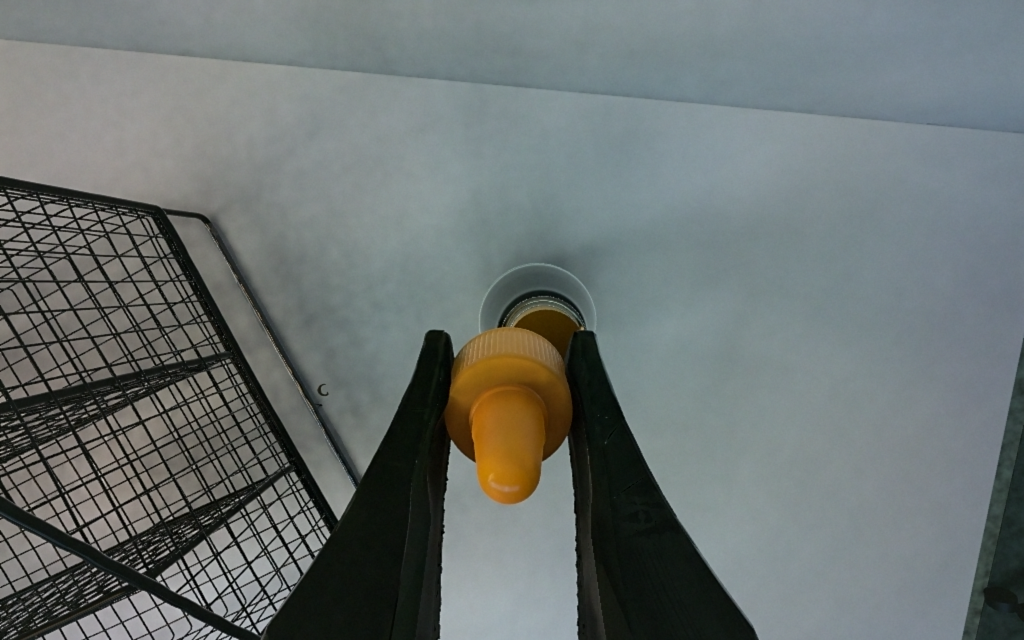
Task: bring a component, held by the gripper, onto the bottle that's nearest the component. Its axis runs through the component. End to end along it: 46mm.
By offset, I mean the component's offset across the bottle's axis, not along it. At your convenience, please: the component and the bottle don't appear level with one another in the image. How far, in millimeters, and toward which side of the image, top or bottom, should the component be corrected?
Toward the top, 4 mm

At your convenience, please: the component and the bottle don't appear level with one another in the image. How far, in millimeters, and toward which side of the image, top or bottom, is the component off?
Toward the bottom, 4 mm

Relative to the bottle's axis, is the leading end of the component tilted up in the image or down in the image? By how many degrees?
10° up

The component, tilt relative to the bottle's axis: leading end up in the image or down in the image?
up

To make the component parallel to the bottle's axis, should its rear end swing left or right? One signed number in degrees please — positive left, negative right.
2

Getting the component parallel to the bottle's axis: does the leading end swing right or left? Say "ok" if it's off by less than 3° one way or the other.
ok

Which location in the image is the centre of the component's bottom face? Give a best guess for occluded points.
(508, 382)

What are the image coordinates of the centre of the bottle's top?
(545, 347)

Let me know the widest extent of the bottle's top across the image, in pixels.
78

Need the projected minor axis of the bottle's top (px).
75

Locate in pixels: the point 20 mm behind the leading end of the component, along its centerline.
(509, 418)

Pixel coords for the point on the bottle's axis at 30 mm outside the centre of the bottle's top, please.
(552, 367)

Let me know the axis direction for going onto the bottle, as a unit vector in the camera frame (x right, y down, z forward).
[0.01, -0.12, 0.99]

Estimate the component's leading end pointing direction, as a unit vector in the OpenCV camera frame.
[-0.02, -0.28, 0.96]

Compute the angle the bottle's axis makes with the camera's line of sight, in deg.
11

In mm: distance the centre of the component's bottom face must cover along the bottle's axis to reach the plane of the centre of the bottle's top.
Can't tell exactly when looking along the axis: about 19 to 36 mm. A look from the side would help.

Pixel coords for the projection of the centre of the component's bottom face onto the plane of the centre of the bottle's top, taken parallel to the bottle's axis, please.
(510, 361)
